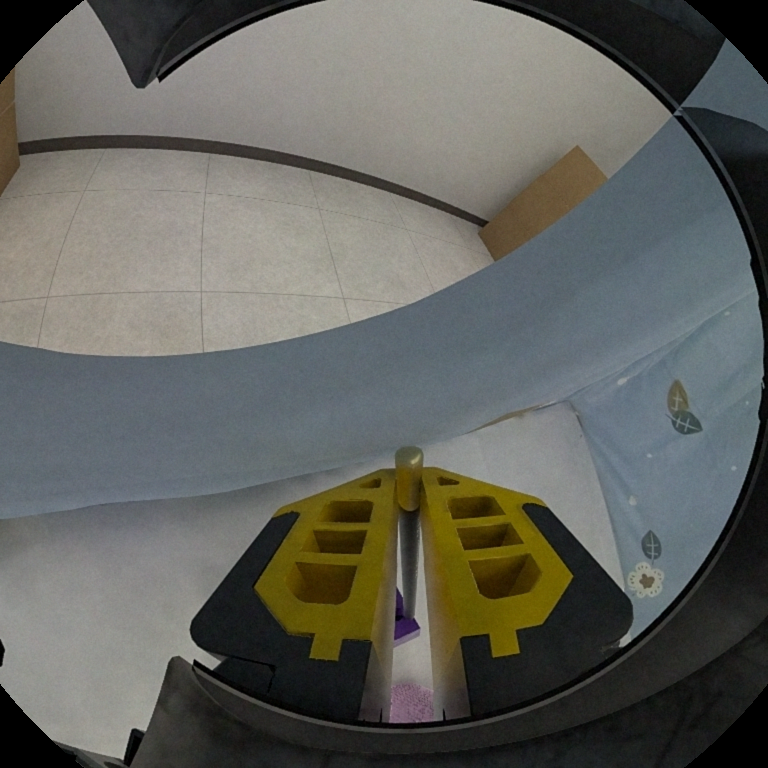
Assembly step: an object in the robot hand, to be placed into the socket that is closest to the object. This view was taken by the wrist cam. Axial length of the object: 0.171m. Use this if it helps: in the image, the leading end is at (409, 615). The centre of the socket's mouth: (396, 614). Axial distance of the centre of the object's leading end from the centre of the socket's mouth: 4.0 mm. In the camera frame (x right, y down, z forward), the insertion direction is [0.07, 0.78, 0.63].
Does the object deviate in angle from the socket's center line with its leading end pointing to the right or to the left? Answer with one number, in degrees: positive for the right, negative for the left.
-1

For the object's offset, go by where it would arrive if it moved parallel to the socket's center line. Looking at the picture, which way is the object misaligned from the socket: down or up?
Down

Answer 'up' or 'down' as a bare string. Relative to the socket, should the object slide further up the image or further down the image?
up

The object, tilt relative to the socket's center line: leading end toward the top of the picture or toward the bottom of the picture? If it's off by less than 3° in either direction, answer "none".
none

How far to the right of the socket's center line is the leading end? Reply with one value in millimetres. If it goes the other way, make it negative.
8.4
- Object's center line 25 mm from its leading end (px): (409, 606)
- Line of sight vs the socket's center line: 12°
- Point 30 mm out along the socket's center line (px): (394, 604)
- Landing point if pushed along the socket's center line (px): (409, 616)
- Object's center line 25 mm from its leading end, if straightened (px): (409, 607)
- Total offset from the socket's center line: 8.6 mm
